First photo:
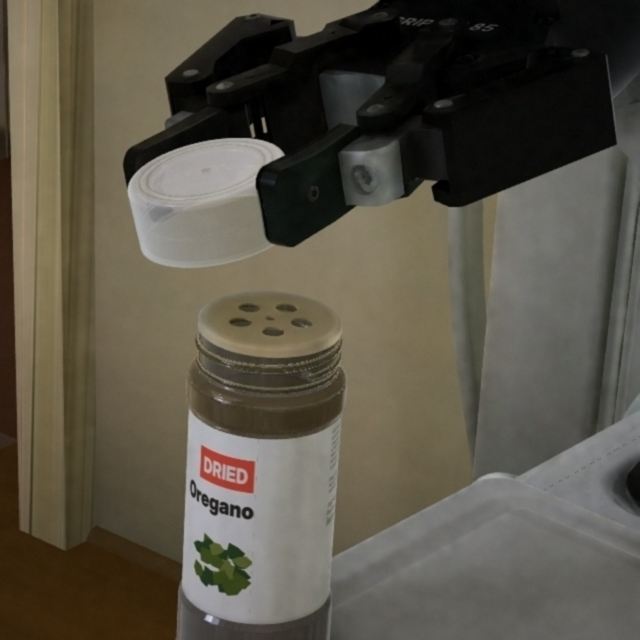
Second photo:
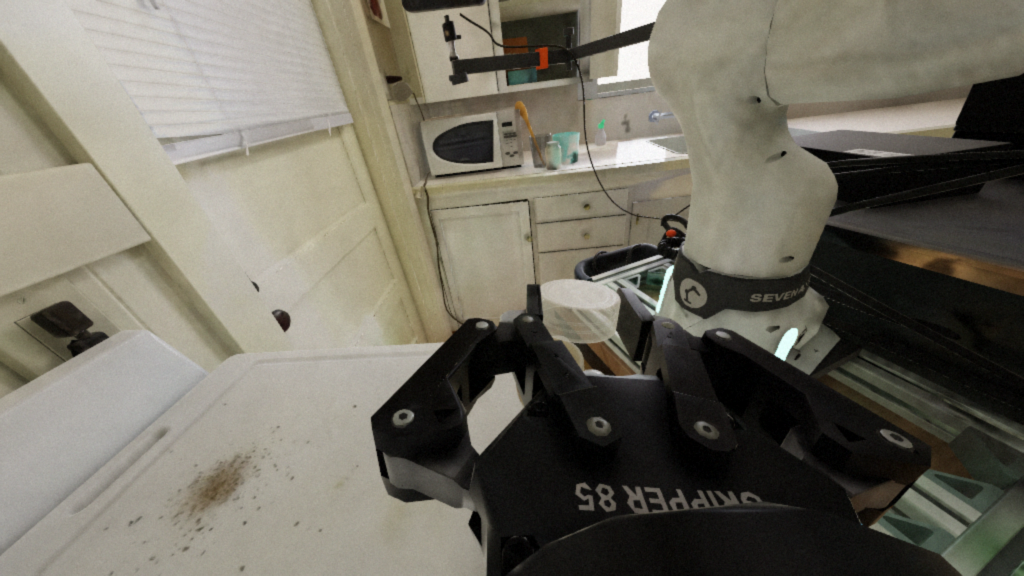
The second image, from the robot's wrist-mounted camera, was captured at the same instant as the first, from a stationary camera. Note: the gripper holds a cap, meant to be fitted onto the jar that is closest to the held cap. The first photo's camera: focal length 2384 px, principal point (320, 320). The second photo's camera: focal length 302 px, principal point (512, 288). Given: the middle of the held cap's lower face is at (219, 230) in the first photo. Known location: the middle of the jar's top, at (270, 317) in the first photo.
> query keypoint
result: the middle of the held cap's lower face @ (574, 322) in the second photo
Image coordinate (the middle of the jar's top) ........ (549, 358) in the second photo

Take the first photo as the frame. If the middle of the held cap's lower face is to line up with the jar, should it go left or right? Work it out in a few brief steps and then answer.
Lower end at (219, 230), jar at (270, 317)
Gap along the axis ≈ 22.3 mm
Pushed straight on, it lands at (216, 305)
Its miss has a component of 53.9 px left
Scale that way ≈ 3.64 px/mm
Offset = 53.9 / 3.64 = 14.8 mm
=> right
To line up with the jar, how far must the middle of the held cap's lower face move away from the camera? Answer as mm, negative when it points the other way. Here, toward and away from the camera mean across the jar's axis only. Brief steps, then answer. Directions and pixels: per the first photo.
The first photo: lower end at (219, 230), jar at (270, 317)
The second photo: lower end at (574, 322), jar at (549, 358)
Let g be the gap along the axis, d the offset away from the first photo's camera, and s the offset to the right in the first photo
s ≈ -14.8 mm
In the first photo it looks 23.0 mm out along the axis: 0.91 g + 0.41 d + 0.01 s = 23.0
In the second photo it looks 18.9 mm out along the axis: 0.7 g - 0.54 d - 0.47 s = 18.9
Solving: g = 22.3 mm, d = 6.9 mm
=> -6.9
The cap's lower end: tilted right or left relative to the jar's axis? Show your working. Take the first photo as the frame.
Lower end at (219, 230)
10 mm back along its center line: (211, 197)
If it were straight, that would be at (220, 196)
The difference has a component of 8.7 px left
At about 3.7 px/mm, that's 8.7 / 3.7 = 2.4 mm
Its top leans asin(2.4 / 10) = 14° that way, so its lower end points right
=> right
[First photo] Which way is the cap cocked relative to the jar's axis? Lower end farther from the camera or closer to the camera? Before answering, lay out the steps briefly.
Lower end at (219, 230)
10 mm back along its center line: (211, 197)
If it were straight, that would be at (220, 196)
The difference has a component of 0.6 px closer to the camera
At about 1.35 px/mm, that's 0.6 / 1.35 = 0.4 mm
Its top leans asin(0.4 / 10) = 2° that way, so its lower end points farther from the camera
=> farther
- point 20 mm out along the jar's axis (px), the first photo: (273, 250)
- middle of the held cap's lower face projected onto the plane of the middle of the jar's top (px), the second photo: (575, 351)
